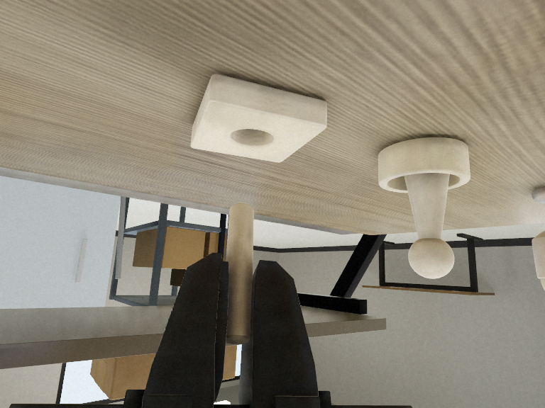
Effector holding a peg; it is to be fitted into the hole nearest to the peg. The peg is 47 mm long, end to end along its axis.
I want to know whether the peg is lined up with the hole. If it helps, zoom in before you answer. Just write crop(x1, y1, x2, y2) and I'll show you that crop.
crop(100, 100, 340, 340)
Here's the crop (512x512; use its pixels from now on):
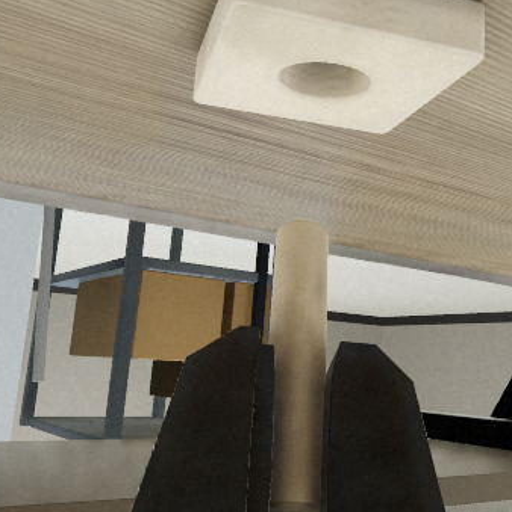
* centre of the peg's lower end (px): (302, 233)
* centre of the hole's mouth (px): (324, 83)
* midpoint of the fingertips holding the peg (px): (296, 365)
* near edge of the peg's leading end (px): (303, 217)
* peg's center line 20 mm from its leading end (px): (297, 336)
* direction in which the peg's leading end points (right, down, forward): [-0.02, -0.80, 0.60]
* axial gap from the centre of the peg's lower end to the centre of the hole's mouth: 29.8 mm
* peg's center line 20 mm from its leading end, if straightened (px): (294, 349)
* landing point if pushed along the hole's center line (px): (313, 73)
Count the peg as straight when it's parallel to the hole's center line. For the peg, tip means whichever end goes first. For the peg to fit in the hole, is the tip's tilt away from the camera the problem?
Yes
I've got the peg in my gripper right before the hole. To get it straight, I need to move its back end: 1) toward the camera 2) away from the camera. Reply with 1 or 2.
2
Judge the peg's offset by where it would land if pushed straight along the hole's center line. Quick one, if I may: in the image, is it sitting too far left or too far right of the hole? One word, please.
left
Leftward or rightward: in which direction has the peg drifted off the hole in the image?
Leftward
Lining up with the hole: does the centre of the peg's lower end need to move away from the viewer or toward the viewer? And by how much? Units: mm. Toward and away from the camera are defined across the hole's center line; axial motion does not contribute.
away, 4.2 mm
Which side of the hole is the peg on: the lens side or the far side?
the lens side
